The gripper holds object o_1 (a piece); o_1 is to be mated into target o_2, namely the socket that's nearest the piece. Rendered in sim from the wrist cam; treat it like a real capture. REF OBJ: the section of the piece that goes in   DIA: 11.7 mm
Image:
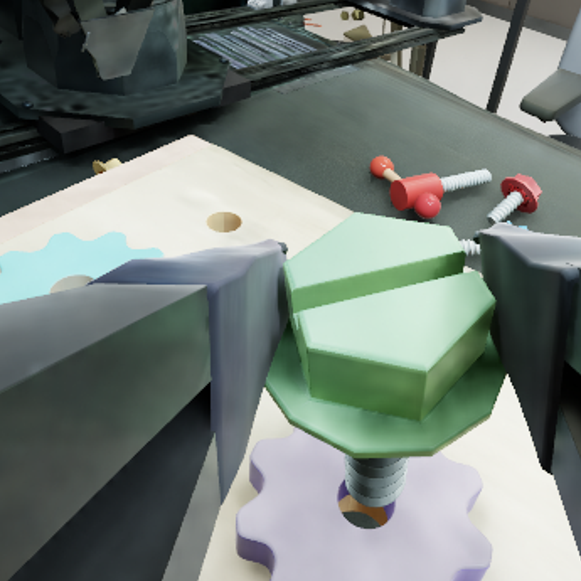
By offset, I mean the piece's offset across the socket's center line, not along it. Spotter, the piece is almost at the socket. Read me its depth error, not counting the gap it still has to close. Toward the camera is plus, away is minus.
+1.6 mm

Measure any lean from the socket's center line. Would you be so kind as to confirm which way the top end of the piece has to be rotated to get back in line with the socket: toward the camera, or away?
Away

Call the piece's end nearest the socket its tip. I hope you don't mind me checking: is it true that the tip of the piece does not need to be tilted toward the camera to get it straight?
No

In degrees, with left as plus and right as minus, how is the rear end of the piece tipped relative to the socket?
+5.5°

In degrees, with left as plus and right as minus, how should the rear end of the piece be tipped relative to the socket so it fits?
-5.5°

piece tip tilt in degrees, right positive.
5.5
